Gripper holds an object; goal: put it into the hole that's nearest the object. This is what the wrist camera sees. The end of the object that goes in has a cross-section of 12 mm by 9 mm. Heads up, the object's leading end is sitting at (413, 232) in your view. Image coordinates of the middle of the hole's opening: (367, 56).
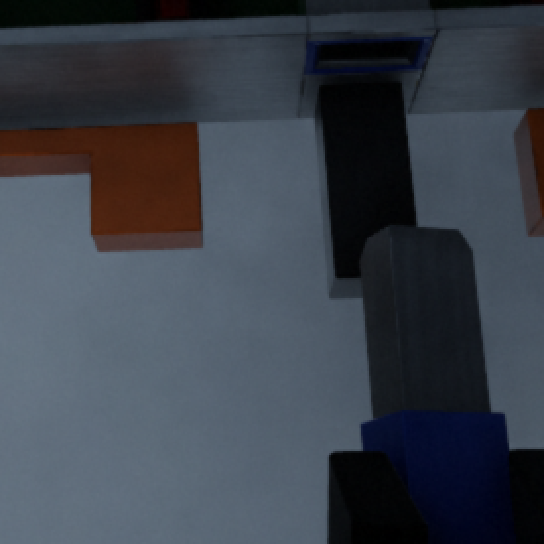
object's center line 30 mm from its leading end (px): (437, 477)
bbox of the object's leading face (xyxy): [361, 222, 465, 242]
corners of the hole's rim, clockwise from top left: (321, 45), (418, 42), (410, 67), (318, 70)
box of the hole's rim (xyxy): [318, 42, 418, 70]
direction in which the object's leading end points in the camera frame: [-0.01, -0.90, 0.45]
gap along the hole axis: 25 mm
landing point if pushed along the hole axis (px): (395, 49)
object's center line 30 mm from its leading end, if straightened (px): (437, 478)

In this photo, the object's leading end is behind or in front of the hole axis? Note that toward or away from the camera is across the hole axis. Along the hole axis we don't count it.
in front

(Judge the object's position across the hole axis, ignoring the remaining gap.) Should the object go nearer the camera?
No

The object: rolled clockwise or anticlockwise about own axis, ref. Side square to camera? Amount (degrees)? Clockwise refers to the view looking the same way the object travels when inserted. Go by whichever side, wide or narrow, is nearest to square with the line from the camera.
clockwise, 28 degrees

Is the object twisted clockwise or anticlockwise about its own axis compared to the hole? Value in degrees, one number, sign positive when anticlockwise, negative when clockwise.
-21
